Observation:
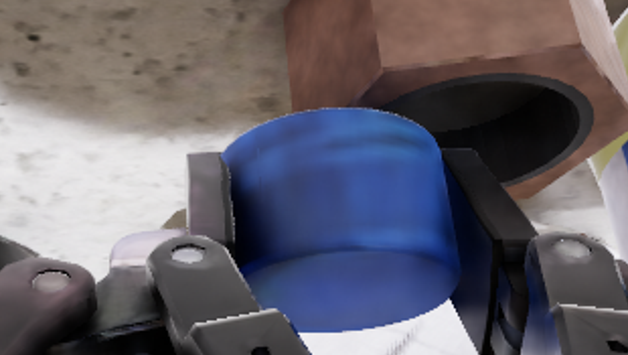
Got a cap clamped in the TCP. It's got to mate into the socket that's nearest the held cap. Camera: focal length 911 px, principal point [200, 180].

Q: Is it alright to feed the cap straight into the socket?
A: No. Move the cap 27 mm to the right and 14 mm further from the camera. Then slide it straight in.
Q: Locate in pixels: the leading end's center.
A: [325, 164]
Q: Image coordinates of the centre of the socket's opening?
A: [465, 143]
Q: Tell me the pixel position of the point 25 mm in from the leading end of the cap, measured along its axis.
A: [338, 289]
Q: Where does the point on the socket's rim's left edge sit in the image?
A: [356, 160]
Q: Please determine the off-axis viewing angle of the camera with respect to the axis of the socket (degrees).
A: 61°
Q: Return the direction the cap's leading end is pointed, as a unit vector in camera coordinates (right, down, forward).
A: [-0.02, -0.88, 0.47]
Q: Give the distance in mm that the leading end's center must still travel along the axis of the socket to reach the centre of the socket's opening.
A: 7 mm
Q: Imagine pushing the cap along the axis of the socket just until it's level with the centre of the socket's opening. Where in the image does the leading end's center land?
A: [321, 131]
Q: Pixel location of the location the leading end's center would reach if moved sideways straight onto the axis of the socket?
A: [472, 176]
